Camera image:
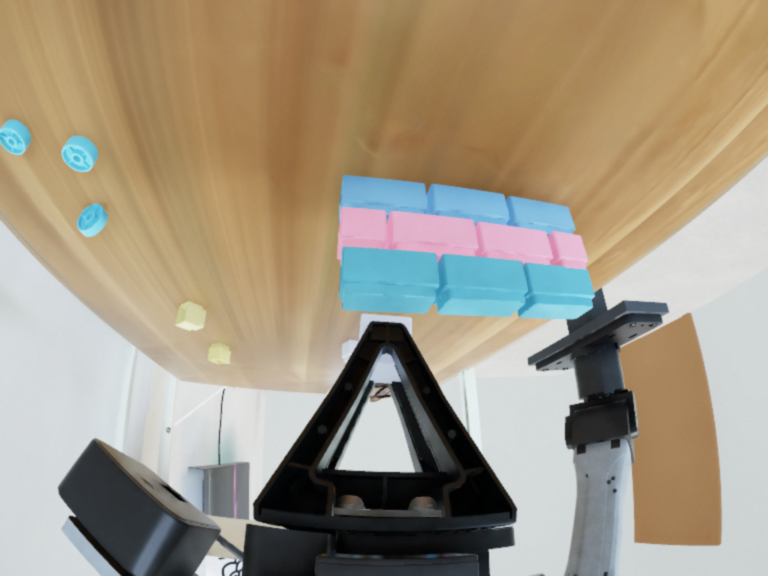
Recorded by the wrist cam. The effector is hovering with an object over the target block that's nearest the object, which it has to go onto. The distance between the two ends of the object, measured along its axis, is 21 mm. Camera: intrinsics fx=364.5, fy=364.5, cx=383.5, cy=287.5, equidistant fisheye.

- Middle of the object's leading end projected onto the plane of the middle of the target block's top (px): (384, 308)

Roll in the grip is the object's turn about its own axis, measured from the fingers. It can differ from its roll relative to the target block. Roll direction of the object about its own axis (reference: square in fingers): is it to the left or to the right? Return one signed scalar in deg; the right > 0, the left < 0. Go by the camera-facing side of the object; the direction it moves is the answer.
0

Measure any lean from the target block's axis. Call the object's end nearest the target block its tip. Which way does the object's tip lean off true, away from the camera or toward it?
Away

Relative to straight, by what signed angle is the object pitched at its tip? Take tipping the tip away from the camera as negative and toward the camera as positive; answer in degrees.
-14°

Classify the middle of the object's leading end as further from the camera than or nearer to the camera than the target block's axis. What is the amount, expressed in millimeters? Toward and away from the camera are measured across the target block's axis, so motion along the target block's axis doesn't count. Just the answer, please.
Further, 4.1 mm
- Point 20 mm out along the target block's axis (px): (389, 351)
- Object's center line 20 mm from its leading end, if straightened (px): (385, 376)
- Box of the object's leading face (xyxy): [359, 312, 411, 343]
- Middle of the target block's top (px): (387, 304)
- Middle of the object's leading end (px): (384, 328)

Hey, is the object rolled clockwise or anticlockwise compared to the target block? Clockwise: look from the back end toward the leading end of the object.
Anticlockwise

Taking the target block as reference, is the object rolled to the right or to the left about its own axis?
Left

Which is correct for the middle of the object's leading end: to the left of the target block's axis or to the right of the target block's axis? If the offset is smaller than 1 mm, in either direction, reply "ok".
Left
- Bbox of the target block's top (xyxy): [341, 293, 437, 314]

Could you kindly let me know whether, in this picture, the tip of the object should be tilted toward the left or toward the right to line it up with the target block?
The tip should be tilted toward the left.

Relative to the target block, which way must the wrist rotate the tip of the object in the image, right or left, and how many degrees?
Left, 3 degrees
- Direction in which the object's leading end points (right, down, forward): [0.03, -0.76, 0.64]
